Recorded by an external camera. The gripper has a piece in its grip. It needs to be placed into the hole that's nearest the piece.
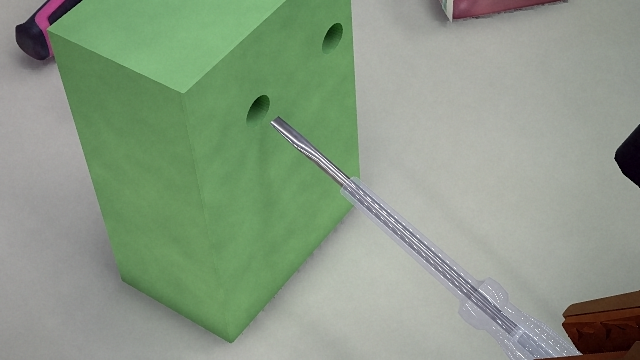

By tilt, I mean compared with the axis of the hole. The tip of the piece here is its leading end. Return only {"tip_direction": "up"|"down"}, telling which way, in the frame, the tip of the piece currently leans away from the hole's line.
{"tip_direction": "up"}
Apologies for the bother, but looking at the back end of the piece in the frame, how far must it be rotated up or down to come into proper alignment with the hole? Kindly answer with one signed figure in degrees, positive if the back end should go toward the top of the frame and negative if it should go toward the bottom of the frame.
+16°
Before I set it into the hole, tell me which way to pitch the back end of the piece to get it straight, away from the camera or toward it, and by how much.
Toward the camera by 15°
